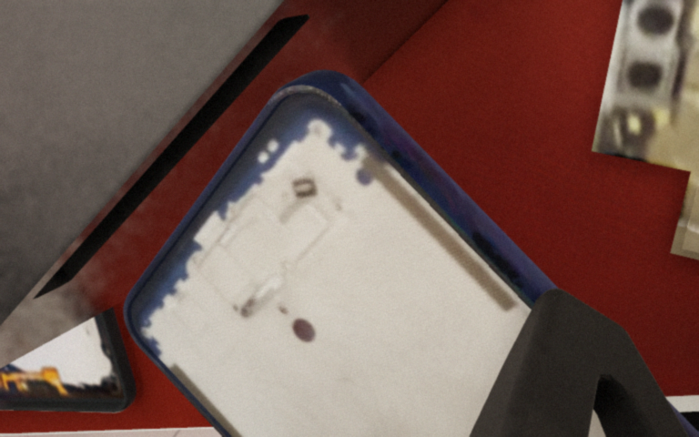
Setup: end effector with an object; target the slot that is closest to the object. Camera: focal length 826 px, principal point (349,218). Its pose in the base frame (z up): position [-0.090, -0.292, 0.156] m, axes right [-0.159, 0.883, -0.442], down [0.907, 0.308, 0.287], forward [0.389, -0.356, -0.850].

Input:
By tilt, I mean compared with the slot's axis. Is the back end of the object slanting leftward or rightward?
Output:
It slants rightward.

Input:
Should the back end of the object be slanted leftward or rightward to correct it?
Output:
It should be slanted leftward.

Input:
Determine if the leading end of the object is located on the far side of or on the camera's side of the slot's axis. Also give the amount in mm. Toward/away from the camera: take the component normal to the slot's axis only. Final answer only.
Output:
far side, 6 mm

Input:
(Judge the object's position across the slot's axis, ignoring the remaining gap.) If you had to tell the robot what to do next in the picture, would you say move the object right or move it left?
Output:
I'd say move it left.

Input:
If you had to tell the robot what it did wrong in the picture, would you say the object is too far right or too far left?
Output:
I'd say it's too far right.

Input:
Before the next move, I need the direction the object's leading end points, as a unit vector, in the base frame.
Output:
[-0.52, -0.85, 0.05]

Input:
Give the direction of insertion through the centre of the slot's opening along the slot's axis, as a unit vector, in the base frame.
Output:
[-0.59, -0.81, 0.00]

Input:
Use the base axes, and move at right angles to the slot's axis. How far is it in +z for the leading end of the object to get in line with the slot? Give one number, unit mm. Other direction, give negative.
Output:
7

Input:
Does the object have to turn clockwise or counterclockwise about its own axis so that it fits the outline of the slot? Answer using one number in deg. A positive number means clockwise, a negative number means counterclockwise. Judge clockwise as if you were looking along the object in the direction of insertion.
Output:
7.5

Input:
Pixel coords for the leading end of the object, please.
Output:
(202,199)

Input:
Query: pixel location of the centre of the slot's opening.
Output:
(156,173)

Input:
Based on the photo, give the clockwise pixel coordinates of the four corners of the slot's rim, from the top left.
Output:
(280,18), (314,13), (69,282), (31,300)

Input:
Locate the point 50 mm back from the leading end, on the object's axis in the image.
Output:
(398,405)

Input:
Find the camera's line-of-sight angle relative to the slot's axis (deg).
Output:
76.0°

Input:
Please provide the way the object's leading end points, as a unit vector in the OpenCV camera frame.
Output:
[-0.69, -0.72, 0.05]

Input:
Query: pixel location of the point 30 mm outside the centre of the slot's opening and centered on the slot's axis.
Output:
(264,312)

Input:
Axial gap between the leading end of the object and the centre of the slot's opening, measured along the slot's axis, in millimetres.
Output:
7 mm

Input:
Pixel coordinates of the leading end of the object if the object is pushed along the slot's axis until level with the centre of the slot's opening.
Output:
(177,168)

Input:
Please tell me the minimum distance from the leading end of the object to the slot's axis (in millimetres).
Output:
7 mm

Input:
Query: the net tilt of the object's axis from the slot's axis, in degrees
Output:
5.4°
